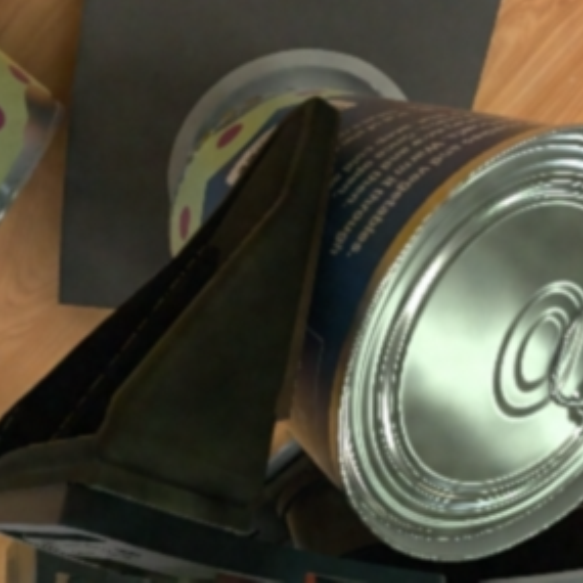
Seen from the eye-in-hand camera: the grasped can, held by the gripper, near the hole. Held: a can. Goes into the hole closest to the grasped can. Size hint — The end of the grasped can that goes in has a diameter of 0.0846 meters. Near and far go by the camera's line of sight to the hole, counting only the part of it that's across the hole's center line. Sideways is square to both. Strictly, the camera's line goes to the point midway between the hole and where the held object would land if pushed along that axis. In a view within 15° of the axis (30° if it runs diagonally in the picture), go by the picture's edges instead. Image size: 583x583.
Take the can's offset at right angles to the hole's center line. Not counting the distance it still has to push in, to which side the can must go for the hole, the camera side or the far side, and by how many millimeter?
To the far side, 7.3 mm.
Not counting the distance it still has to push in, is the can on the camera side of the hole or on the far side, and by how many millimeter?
On the camera side, 7.3 mm.
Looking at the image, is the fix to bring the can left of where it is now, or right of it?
The fix is to bring it right.
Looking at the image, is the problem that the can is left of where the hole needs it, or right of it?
It's left of it.
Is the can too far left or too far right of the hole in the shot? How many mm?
Left, 7.5 mm
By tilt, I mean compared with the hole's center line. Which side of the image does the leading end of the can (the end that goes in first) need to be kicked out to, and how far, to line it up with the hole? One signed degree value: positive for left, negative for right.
-15°
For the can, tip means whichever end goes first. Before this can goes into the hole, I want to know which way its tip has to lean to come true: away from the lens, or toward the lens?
Toward the lens
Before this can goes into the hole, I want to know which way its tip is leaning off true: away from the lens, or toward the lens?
Away from the lens
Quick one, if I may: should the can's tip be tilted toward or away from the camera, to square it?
Toward
